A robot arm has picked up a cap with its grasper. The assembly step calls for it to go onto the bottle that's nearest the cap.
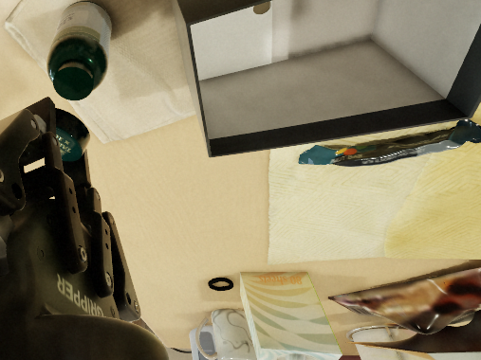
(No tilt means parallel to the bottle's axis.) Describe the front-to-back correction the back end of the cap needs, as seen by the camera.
Leaning toward the camera
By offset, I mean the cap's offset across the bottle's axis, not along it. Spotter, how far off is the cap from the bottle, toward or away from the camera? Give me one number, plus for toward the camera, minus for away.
-8.1 mm
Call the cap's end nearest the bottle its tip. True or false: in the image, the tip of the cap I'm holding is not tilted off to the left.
True
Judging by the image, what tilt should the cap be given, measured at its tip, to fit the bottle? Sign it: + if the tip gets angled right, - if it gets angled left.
-15°
